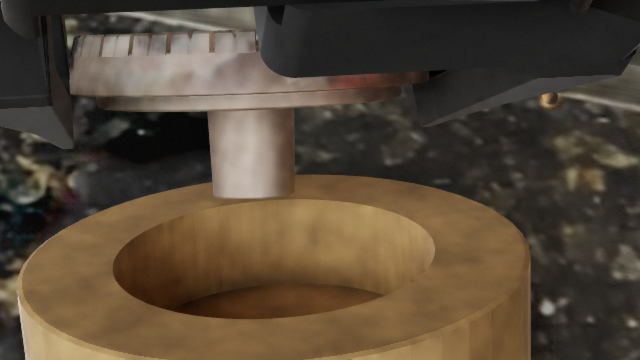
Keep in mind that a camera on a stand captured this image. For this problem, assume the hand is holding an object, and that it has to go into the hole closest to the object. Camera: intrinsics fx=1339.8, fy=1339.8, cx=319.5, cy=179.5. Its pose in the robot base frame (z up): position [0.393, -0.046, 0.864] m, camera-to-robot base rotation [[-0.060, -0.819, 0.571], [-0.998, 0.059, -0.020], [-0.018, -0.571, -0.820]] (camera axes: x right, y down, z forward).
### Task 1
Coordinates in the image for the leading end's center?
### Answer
(254, 194)
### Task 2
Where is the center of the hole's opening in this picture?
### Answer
(274, 252)
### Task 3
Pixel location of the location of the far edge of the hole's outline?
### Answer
(269, 200)
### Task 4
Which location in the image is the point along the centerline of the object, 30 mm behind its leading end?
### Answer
(249, 66)
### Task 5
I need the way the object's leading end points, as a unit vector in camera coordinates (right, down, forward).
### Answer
[0.04, 0.99, 0.11]
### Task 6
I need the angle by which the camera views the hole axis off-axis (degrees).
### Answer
69 degrees
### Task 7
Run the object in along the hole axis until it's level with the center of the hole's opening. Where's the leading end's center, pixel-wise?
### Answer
(257, 236)
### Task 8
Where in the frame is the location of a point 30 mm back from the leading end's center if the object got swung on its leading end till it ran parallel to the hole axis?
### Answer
(245, 69)
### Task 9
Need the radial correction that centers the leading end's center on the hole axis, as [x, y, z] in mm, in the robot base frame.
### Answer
[-9.0, -3.9, 6.7]
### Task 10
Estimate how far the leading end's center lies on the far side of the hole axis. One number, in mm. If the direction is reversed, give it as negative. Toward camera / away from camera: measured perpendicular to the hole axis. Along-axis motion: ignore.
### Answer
11.3
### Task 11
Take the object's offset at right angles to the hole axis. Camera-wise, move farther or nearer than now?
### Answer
Nearer
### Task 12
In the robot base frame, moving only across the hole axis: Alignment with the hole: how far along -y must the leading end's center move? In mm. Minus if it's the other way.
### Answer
3.9
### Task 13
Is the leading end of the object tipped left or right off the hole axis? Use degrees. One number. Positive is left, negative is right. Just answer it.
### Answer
1
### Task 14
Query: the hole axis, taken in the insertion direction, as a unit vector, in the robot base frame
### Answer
[-0.60, 0.00, -0.80]
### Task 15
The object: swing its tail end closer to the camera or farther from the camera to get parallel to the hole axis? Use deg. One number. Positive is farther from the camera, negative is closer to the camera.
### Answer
-12
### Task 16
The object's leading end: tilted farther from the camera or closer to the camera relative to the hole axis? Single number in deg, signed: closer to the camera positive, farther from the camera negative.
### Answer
12
